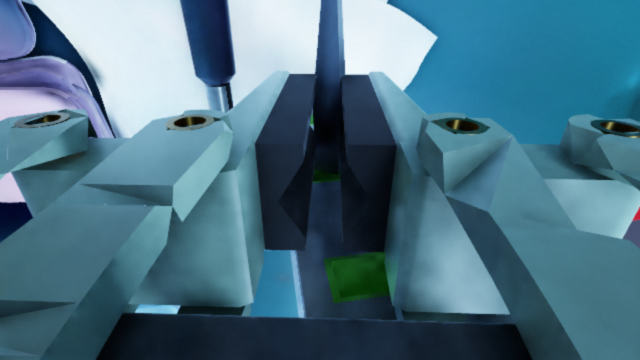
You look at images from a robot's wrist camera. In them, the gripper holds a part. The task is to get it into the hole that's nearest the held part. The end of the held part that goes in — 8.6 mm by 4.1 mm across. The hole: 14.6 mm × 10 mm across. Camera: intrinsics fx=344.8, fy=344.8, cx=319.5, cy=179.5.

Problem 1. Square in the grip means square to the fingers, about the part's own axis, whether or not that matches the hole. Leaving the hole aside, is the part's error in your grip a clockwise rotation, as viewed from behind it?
Yes
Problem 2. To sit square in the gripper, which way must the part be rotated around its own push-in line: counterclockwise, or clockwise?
It must be rotated counterclockwise, by 26 degrees.
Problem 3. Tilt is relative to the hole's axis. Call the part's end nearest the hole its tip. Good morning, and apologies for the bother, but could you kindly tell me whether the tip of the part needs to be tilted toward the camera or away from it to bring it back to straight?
Away
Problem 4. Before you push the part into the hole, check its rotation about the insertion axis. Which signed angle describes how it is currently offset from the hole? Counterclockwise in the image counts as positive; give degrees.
-37°
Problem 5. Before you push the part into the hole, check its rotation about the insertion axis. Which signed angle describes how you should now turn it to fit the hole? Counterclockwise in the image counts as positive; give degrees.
+37°
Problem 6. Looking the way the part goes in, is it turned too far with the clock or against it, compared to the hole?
With it
